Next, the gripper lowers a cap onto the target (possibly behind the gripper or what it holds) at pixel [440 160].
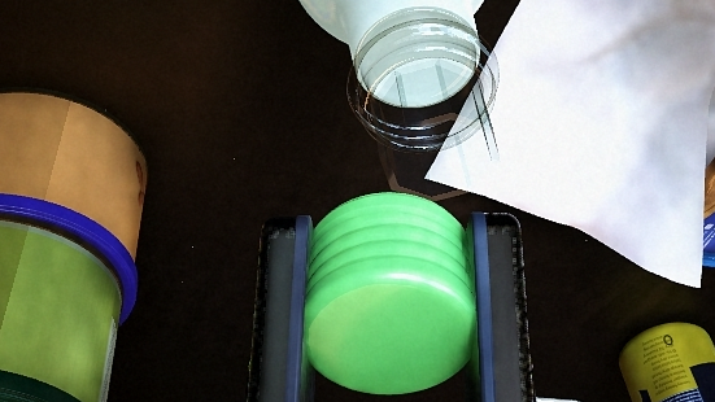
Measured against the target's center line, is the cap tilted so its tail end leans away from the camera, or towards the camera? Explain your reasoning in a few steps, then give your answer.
If it were straight, the cap would be seen about 51° from end-on
It's seen about 43° from end-on
Its tail end leans 51 - 43 = 8° towards the camera, so its leading end points away from the camera
Final answer: towards
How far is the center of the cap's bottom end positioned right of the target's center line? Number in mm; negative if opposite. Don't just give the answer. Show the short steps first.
Leading end at [389, 253], target at [440, 160]
Gap along the axis ≈ 14.7 mm
Pushed straight on, it lands at [379, 185]
Its miss has a component of 65.0 px left
Scale that way ≈ 6.01 px/mm
Offset = 65.0 / 6.01 = 10.8 mm
Final answer: -10.8
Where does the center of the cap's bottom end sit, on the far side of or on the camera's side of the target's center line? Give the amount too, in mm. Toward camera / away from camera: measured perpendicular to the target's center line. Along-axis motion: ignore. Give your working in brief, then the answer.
Leading end at [389, 253], target at [440, 160]
Gap along the axis ≈ 14.7 mm
Pushed straight on, it lands at [379, 185]
Its miss has a component of 13.3 px away from the camera
Scale that way ≈ 4.2 px/mm
Offset = 13.3 / 4.2 = 3.2 mm
Final answer: far side, 3.2 mm
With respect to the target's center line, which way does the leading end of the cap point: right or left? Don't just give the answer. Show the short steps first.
Leading end at [389, 253]
10 mm back along its center line: [389, 301]
If it were straight, that would be at [396, 306]
The difference has a component of 6.3 px left
At about 6.9 px/mm, that's 6.3 / 6.9 = 0.9 mm
Its tail end leans asin(0.9 / 10) = 5° that way, so its leading end points right
Final answer: right
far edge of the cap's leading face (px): [400, 309]
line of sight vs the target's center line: 45 degrees
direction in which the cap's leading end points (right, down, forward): [-0.03, -0.60, 0.80]
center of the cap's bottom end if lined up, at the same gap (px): [456, 227]
